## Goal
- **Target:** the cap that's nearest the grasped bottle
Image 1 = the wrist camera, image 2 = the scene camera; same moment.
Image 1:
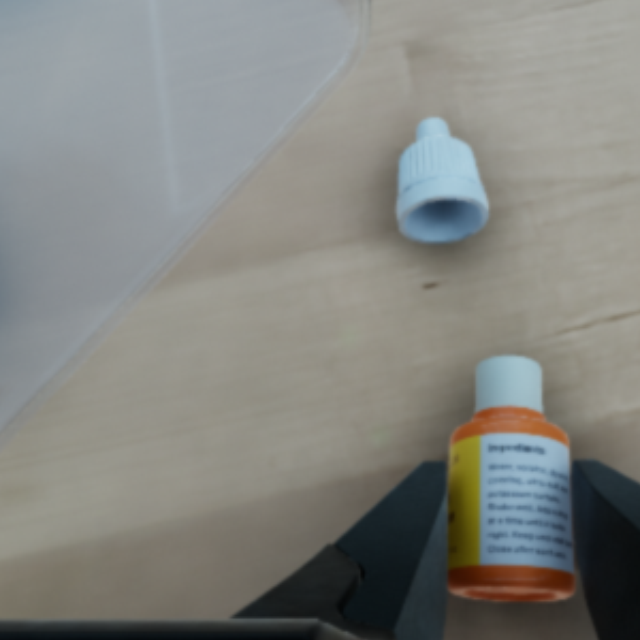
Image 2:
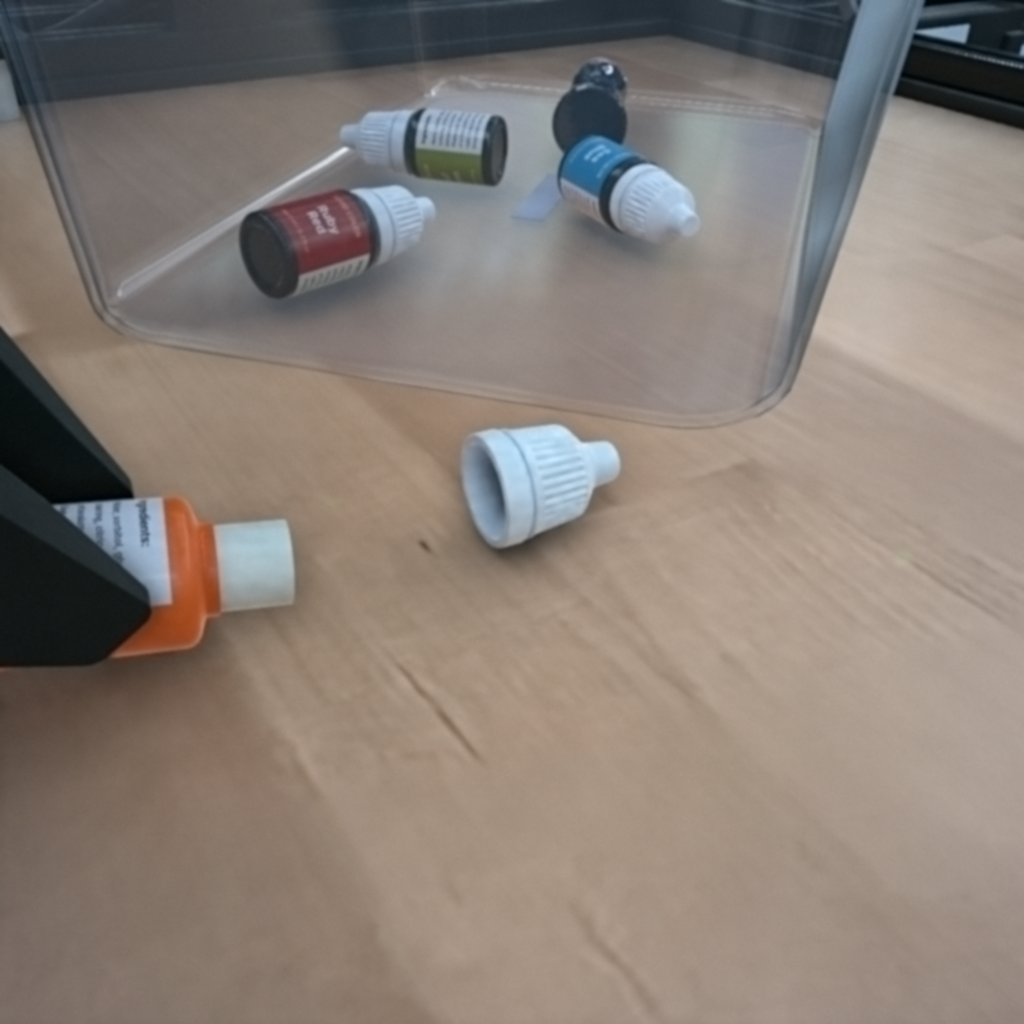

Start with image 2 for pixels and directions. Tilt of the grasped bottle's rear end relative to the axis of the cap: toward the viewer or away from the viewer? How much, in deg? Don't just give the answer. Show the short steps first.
If it were straight, the grasped bottle would be seen about 81° from end-on
It's seen about 84° from end-on
Its rear end leans 84 - 81 = 3° away from the viewer, so its leading end points toward the viewer
Answer: Away, 3°

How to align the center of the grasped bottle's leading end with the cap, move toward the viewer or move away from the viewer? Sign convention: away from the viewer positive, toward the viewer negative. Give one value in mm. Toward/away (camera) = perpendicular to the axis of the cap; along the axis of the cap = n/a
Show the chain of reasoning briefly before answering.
Image 2: leading end at (288, 561), cap at (484, 491)
Image 1: leading end at (508, 369), cap at (443, 221)
Let g be the gap along the axis, d the offset away from image 2's camera, and s the offset downward in image 2
s ≈ 2.7 mm
In image 2 it looks 26.4 mm out along the axis: 0.94 g + 0.35 d = 26.4
In image 1 it looks 7.8 mm across the axis (right is positive): -0.82 d + 0.58 s = 7.8
Solving: g = 30.9 mm, d = -7.6 mm
Answer: +7.6
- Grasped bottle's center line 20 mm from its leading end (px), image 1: (509, 486)
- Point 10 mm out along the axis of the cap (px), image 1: (449, 269)
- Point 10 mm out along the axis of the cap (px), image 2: (420, 507)
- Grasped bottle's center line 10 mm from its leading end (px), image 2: (206, 569)
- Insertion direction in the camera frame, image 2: [0.90, -0.23, 0.37]
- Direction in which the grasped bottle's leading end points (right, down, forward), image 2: [0.94, -0.08, 0.32]
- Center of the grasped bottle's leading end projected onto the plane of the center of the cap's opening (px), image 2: (507, 505)
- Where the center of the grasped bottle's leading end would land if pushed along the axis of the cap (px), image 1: (484, 209)
